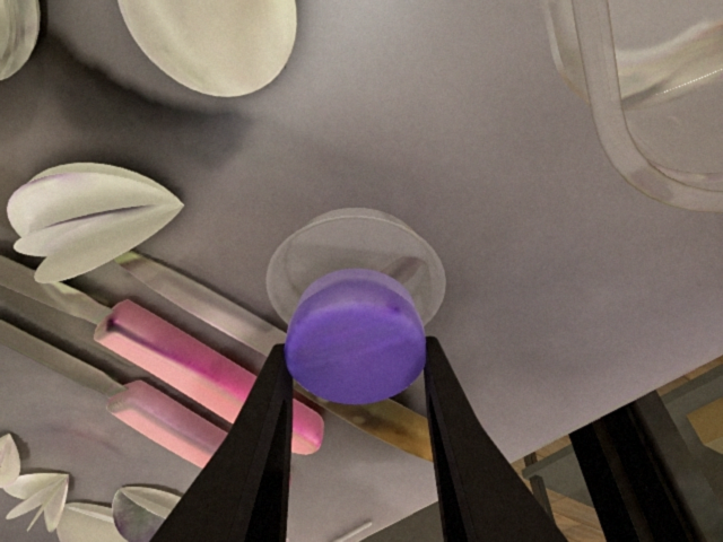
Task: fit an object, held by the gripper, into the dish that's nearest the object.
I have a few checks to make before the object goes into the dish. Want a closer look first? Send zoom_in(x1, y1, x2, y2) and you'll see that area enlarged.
zoom_in(220, 150, 540, 470)
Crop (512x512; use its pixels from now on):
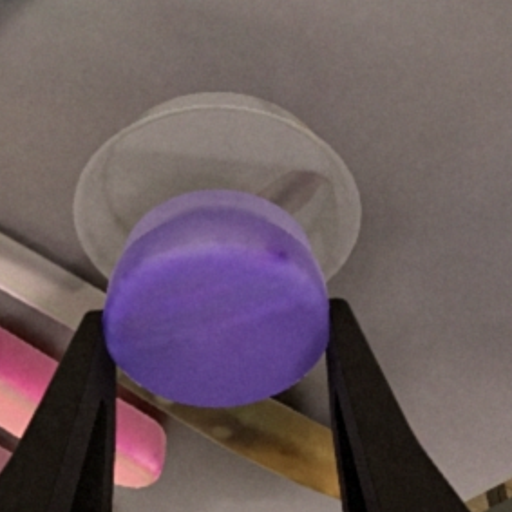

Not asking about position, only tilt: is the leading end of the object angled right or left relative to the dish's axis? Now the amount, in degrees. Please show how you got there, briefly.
Leading end at (217, 268)
10 mm back along its center line: (217, 302)
If it were straight, that would be at (216, 307)
The difference has a component of 0.7 px right
At about 5.39 px/mm, that's 0.7 / 5.39 = 0.1 mm
Its tail end leans asin(0.1 / 10) = 1° that way, so its leading end points left
=> 1° left

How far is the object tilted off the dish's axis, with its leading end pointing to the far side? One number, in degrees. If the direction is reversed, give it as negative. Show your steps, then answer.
Leading end at (217, 268)
10 mm back along its center line: (217, 302)
If it were straight, that would be at (216, 307)
The difference has a component of 4.6 px to the near side
At about 3.57 px/mm, that's 4.6 / 3.57 = 1.3 mm
Its tail end leans asin(1.3 / 10) = 7° that way, so its leading end points to the far side
=> 7

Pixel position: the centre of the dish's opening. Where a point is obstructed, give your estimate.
(217, 223)

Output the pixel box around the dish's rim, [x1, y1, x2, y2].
[81, 112, 351, 311]

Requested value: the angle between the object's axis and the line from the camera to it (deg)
39

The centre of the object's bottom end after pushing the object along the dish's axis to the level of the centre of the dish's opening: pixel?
(218, 222)

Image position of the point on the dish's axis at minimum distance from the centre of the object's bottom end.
(215, 269)
